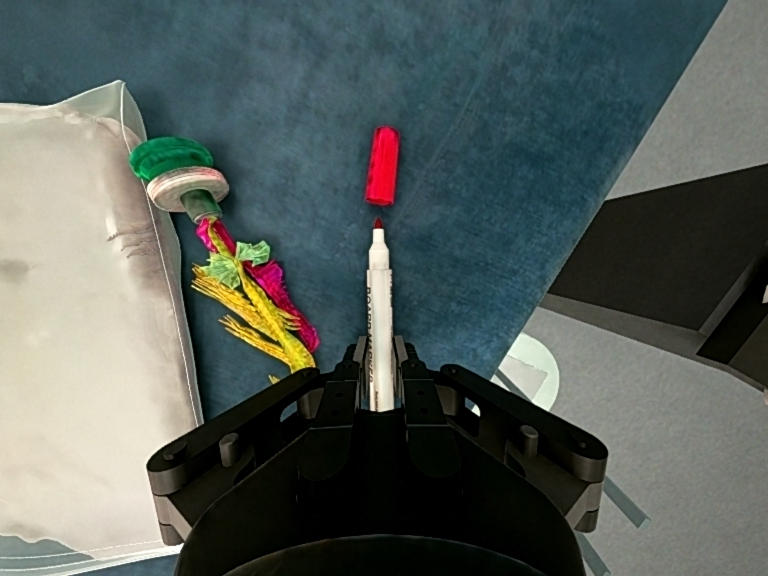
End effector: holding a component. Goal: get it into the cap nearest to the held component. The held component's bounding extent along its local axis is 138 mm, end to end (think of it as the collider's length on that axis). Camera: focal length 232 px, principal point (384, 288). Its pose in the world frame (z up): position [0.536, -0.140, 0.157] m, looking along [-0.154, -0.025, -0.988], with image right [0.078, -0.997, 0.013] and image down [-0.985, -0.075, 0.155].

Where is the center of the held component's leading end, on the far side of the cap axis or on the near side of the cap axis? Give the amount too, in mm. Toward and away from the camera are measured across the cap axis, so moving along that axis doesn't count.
Can't tell exactly from this view: somewhere between 9.0 mm to the near side and 4.0 mm to the far side. I'd look again from closer, or from another side.
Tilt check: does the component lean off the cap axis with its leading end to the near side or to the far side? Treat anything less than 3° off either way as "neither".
Far side
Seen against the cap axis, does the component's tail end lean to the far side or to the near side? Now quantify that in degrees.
Near side, 4°
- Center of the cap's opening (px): (379, 201)
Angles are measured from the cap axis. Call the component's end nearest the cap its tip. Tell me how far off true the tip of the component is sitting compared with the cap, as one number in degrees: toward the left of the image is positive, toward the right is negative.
8°
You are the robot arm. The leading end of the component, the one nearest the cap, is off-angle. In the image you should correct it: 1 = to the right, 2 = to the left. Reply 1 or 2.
1
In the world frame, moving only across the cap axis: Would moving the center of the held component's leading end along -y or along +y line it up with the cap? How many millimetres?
+y, 0.5 mm
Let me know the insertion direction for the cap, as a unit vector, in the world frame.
[1.00, -0.05, 0.00]
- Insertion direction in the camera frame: [0.12, -0.98, -0.15]
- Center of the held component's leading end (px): (378, 218)
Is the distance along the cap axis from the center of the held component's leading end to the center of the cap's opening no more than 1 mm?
No
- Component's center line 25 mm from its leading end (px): (379, 258)
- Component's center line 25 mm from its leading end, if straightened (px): (373, 258)
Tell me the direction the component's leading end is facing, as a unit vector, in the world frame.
[0.99, 0.10, -0.06]
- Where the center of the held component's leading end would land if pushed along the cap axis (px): (380, 202)
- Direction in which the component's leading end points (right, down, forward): [-0.02, -1.00, -0.09]
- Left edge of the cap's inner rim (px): (368, 200)
